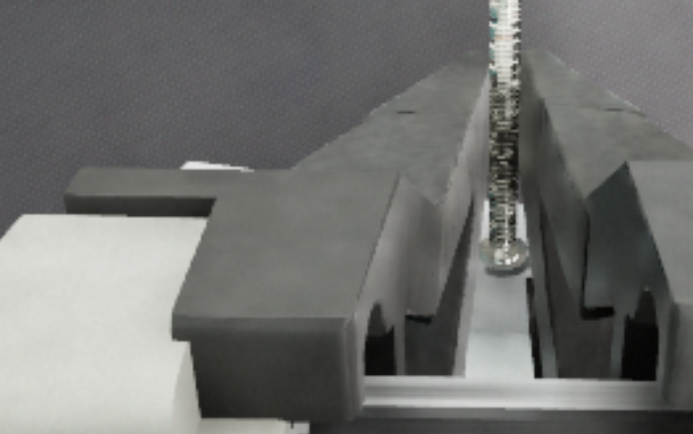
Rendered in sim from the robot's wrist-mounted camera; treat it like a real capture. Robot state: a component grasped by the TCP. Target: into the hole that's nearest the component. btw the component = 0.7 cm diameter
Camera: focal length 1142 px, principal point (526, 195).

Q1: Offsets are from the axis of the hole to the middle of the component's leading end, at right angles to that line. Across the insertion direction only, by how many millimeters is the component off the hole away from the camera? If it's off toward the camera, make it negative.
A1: -4 mm
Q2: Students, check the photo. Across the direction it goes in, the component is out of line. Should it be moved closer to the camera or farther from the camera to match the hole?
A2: Farther
